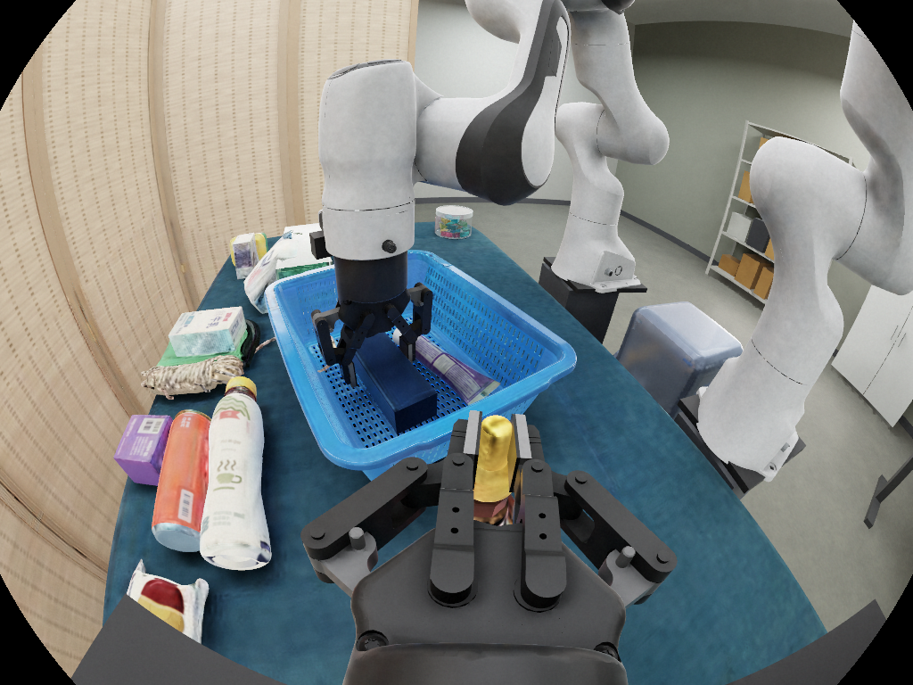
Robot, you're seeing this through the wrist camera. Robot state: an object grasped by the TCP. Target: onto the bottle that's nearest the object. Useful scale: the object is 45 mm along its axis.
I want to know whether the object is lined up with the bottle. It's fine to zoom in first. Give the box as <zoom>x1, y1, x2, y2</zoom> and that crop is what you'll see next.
<zoom>400, 410, 530, 540</zoom>
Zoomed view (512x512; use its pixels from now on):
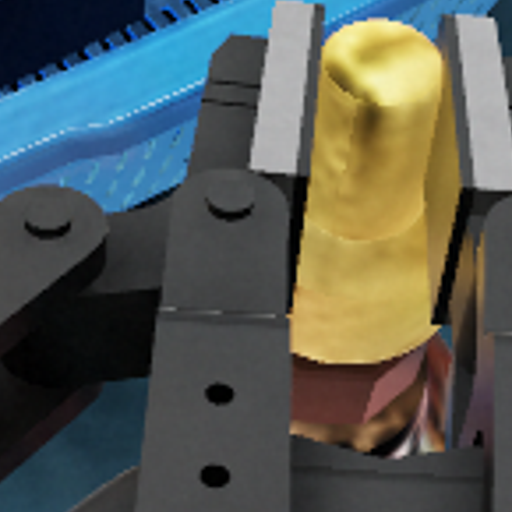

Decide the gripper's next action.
Swing the object's top 3 degrees toward the camera, pivoting on its bottom. Move the object 4.1 mm toward the camera. Then push it straight on.
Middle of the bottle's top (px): x=336, y=299
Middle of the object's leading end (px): x=342, y=269
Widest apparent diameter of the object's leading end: 237 px
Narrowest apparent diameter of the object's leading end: 187 px
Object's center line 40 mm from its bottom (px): x=378, y=87
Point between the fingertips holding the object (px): x=374, y=97
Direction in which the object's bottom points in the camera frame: [-0.06, 0.84, 0.54]
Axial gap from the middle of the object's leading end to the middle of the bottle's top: 2.3 mm
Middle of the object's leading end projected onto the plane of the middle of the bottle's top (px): x=340, y=277
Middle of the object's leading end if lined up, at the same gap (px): x=337, y=291
